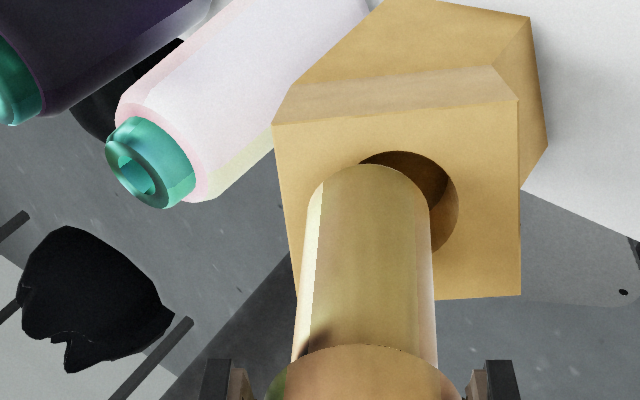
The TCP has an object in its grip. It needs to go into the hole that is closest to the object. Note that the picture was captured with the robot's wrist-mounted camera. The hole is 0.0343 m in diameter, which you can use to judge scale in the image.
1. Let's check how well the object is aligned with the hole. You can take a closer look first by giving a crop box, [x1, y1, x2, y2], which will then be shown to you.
[170, 20, 550, 400]
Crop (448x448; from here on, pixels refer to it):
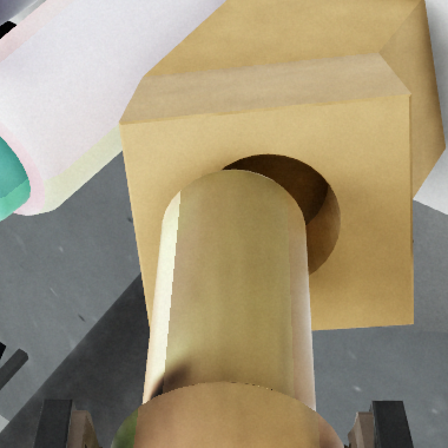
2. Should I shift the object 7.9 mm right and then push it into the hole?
Not yet. Swing the object's back end 10° towards the camera, pivoting on its leading end. Then make that move, and slide it straight in.
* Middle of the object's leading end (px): [233, 227]
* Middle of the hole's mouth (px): [266, 223]
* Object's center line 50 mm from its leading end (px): [229, 379]
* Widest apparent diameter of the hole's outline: 147 px
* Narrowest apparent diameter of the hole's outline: 133 px
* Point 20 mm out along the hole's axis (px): [269, 260]
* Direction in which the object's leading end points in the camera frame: [0.07, -0.53, 0.85]
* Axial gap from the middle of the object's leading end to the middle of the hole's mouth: 3.3 mm
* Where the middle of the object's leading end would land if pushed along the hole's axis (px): [233, 222]
